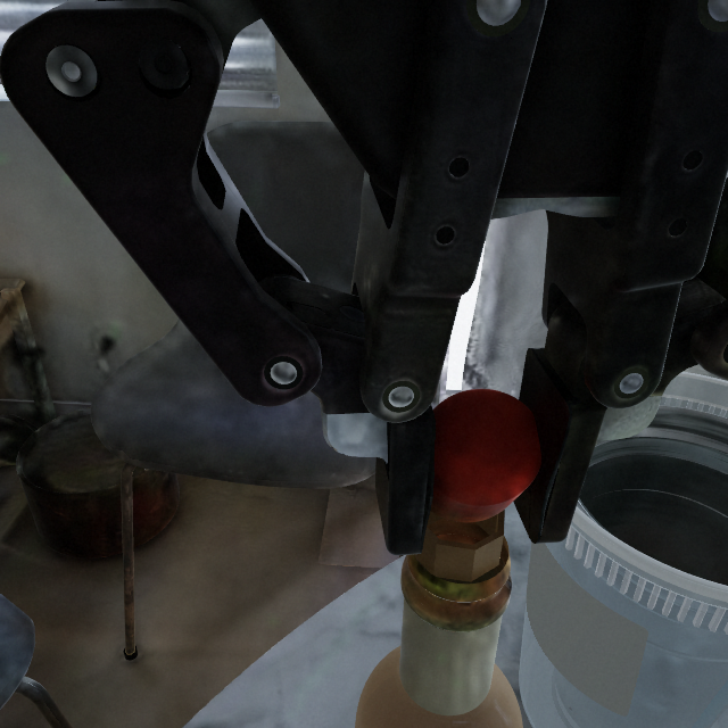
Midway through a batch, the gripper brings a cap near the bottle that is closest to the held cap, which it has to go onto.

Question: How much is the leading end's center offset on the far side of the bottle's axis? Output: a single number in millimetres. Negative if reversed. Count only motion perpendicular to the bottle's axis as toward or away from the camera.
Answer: 1.1

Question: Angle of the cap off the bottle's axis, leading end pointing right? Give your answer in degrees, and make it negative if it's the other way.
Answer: -8

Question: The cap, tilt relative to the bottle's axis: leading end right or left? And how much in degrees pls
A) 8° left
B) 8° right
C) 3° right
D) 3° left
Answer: A

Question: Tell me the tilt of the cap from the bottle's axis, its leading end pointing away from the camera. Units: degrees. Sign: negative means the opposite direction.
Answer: 30

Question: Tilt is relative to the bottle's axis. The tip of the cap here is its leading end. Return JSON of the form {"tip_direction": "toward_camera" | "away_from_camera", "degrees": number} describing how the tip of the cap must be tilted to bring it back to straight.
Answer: {"tip_direction": "toward_camera", "degrees": 30}
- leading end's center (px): (466, 465)
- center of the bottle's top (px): (459, 514)
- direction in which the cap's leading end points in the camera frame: [-0.05, 0.46, 0.89]
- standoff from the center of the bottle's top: 13.1 mm
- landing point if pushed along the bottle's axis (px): (461, 510)
